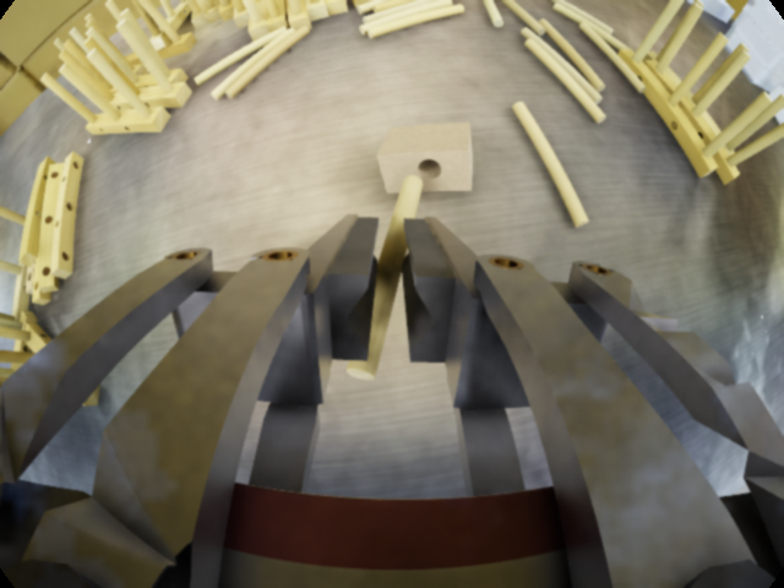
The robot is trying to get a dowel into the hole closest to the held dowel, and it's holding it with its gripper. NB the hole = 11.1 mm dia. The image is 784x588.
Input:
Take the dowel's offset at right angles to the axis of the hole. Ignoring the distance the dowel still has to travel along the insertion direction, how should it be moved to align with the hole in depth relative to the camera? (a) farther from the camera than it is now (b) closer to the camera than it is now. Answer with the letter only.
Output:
b
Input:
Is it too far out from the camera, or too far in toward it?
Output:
Too far out from the camera, 3.6 mm.
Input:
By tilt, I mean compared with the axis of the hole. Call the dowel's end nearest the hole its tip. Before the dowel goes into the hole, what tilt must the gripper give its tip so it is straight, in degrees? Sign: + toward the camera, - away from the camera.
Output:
-3.8°
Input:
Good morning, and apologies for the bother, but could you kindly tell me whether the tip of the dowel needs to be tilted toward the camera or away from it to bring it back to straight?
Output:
Away
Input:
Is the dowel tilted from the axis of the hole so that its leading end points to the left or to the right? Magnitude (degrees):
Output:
right, 0.1°
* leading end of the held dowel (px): (413, 182)
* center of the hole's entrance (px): (429, 169)
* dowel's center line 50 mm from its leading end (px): (390, 265)
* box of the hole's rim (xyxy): [418, 159, 441, 178]
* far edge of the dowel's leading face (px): (411, 189)
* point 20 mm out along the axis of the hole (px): (424, 192)
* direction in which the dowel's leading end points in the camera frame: [0.21, -0.83, 0.52]
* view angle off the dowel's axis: 39.3°
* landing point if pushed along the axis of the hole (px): (416, 172)
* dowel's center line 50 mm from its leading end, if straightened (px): (391, 260)
